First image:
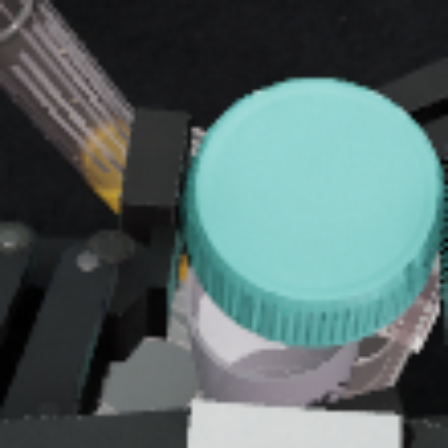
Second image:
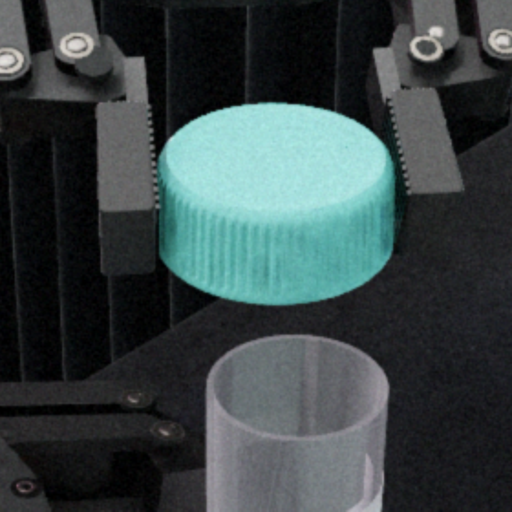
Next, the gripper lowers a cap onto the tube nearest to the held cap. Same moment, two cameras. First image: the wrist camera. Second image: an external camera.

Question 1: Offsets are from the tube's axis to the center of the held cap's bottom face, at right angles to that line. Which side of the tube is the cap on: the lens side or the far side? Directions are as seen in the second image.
the lens side
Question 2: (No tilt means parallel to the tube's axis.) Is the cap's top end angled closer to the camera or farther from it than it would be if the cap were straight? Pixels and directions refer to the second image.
It's angled closer to the camera.
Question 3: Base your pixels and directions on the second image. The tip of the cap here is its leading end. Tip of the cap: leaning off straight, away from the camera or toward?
Away
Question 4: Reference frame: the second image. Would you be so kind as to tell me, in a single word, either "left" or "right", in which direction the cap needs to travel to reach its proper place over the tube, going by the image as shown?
right
